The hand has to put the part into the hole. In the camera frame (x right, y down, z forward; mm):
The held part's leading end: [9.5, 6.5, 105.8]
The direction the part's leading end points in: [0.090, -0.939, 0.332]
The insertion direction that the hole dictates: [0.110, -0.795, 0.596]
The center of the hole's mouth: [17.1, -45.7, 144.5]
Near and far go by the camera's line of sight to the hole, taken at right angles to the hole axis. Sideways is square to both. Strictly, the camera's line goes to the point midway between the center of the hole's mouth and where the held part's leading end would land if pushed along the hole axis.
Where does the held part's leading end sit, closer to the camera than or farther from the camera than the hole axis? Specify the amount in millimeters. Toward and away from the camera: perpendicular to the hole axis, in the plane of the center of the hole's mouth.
Farther, 0.3 mm
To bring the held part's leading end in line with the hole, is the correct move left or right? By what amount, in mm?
Right, 0.3 mm
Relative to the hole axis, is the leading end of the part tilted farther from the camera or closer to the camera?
Closer
